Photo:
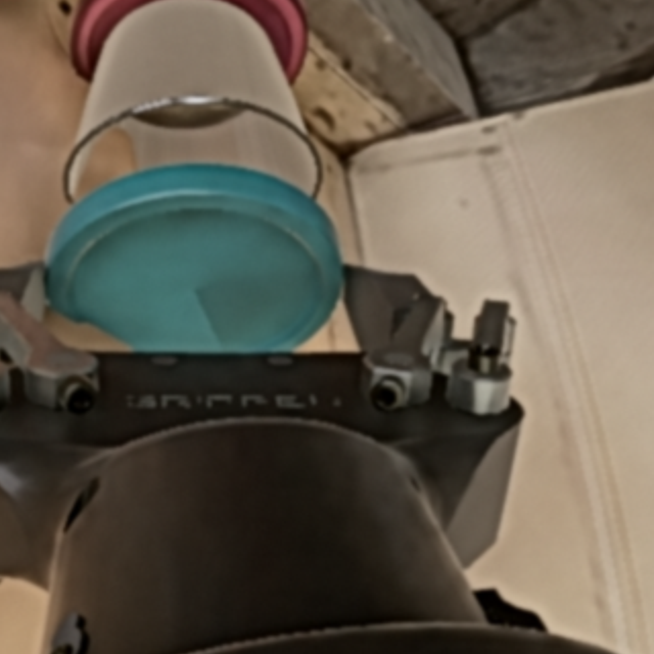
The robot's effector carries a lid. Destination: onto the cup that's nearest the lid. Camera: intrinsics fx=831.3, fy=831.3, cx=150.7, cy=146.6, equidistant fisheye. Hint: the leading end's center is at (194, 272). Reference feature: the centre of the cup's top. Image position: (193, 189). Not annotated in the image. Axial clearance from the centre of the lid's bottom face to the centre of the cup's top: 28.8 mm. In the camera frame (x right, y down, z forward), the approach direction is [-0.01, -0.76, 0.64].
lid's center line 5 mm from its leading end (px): (194, 286)
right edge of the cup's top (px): (323, 182)
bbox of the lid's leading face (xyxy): [44, 163, 342, 355]
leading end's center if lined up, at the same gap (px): (197, 273)
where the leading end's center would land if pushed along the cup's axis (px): (190, 188)
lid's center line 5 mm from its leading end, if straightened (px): (194, 288)
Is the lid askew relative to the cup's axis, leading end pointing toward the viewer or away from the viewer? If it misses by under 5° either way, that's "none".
away
